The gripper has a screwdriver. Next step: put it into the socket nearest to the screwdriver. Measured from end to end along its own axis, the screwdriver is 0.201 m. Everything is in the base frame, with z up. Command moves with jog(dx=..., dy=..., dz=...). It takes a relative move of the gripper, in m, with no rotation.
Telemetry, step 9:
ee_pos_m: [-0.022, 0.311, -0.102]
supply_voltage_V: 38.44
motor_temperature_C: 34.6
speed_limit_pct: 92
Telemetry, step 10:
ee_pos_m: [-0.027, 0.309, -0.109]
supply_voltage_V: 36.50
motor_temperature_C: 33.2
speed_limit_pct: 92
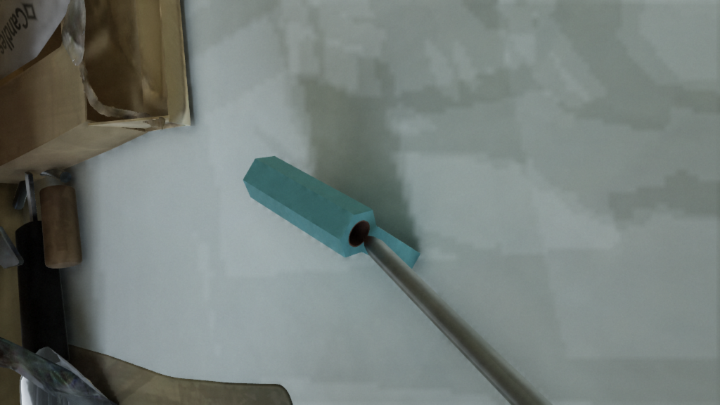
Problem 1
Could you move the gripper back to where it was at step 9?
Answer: jog(dx=0.005, dy=0.002, dz=0.007)
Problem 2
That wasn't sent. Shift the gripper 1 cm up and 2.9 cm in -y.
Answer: jog(dx=0.000, dy=-0.029, dz=0.010)
